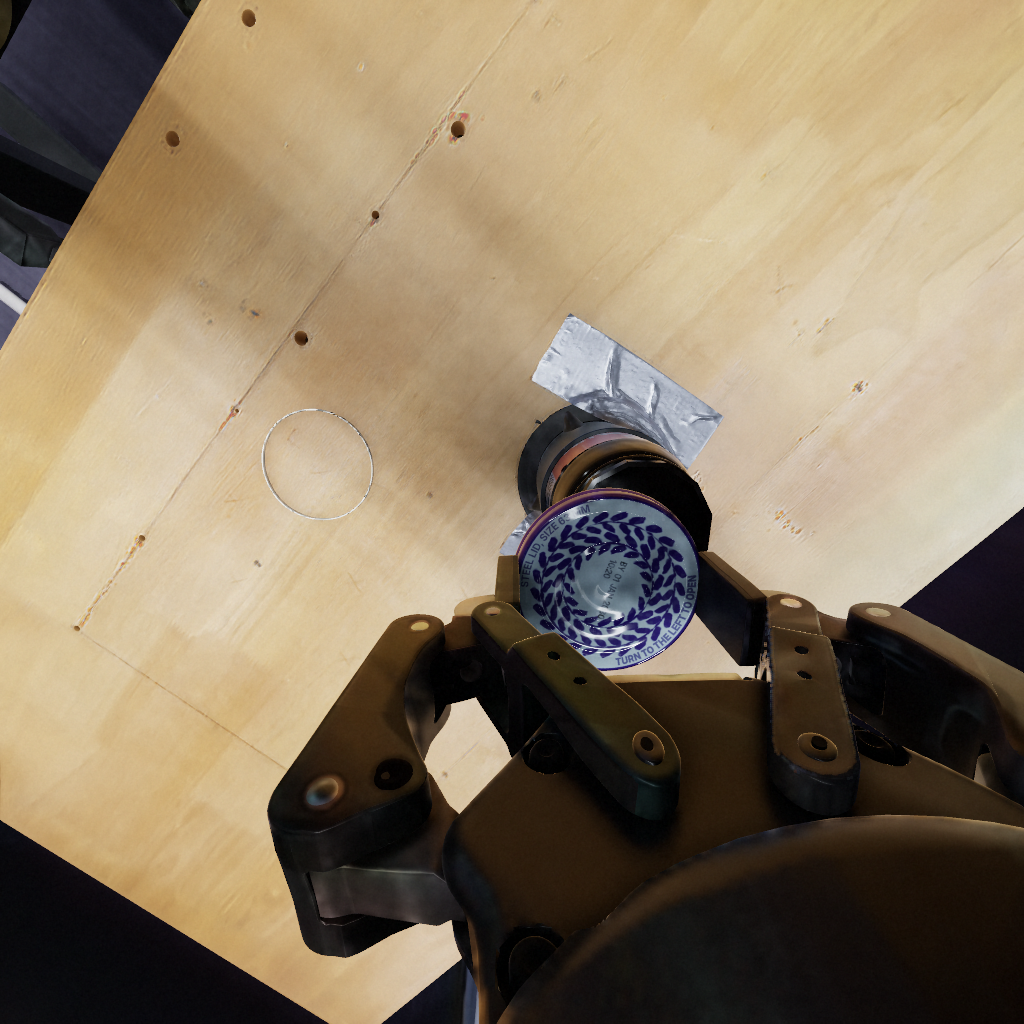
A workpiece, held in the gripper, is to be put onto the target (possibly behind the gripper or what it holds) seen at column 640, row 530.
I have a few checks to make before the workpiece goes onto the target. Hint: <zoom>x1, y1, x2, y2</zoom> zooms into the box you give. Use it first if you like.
<zoom>370, 270, 750, 650</zoom>
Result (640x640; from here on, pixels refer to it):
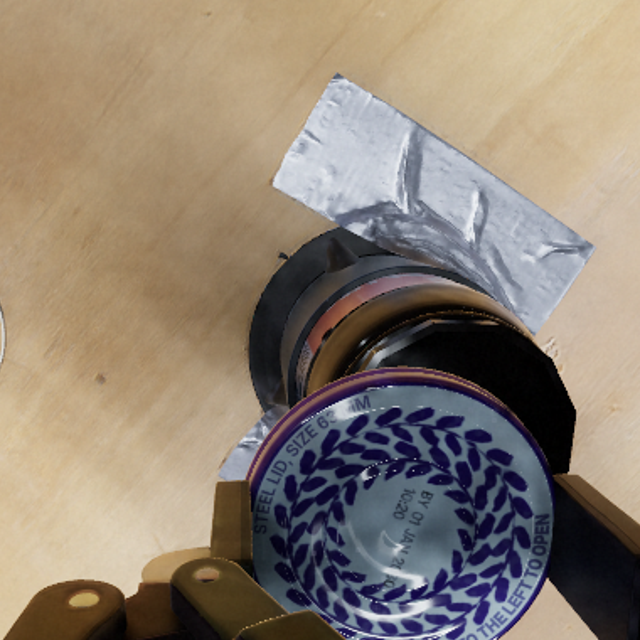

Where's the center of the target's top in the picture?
(455, 439)

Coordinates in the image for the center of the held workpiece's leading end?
(393, 519)

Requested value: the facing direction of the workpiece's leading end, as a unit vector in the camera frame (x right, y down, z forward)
[-0.01, -0.23, 0.97]

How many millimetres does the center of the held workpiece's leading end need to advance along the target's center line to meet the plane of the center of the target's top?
29 mm

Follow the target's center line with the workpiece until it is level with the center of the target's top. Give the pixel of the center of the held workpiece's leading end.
(374, 475)

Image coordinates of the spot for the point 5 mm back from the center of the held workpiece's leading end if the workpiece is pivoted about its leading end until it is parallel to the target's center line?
(397, 529)

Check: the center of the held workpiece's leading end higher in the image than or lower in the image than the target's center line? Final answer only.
Lower

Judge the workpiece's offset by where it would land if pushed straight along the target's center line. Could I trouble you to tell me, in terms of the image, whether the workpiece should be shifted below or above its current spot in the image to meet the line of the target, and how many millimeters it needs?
Above, 10 mm

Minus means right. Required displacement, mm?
-20 mm

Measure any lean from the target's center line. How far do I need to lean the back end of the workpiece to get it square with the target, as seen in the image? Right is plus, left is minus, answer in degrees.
-2°

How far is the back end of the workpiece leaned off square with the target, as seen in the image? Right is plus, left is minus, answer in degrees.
2°

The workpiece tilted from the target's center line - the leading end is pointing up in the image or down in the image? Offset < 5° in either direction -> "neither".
neither
